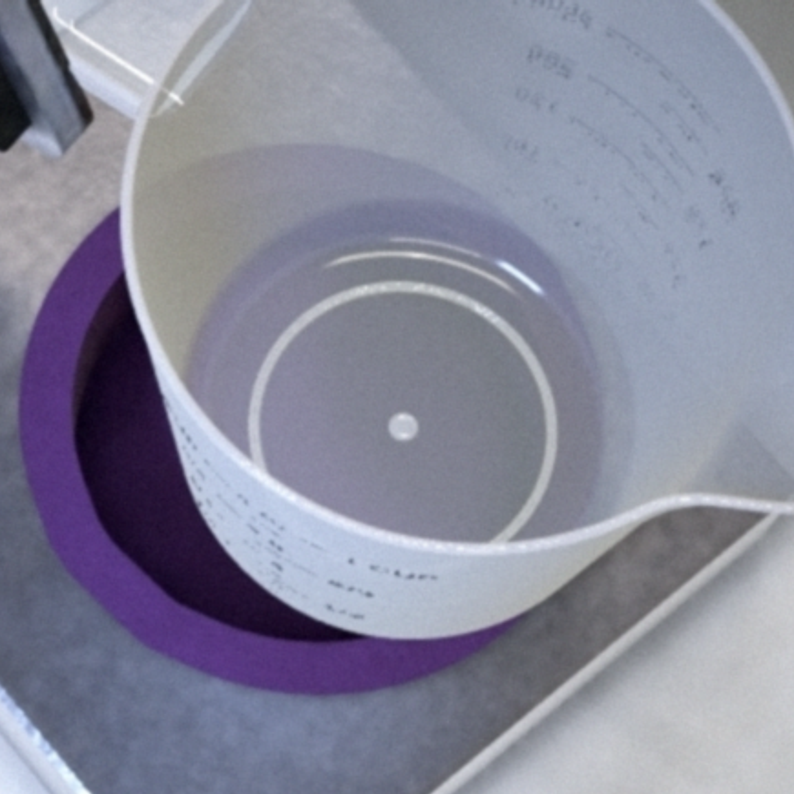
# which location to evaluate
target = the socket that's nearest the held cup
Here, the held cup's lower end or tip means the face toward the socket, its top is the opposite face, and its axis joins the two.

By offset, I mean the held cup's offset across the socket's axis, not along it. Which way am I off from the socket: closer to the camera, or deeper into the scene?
Closer to the camera.
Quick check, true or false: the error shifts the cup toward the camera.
True
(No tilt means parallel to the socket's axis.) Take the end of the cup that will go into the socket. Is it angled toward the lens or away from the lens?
Away from the lens
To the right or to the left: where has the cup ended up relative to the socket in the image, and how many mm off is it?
To the right, 14.0 mm
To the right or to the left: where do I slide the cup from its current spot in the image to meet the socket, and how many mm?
To the left, 14.0 mm
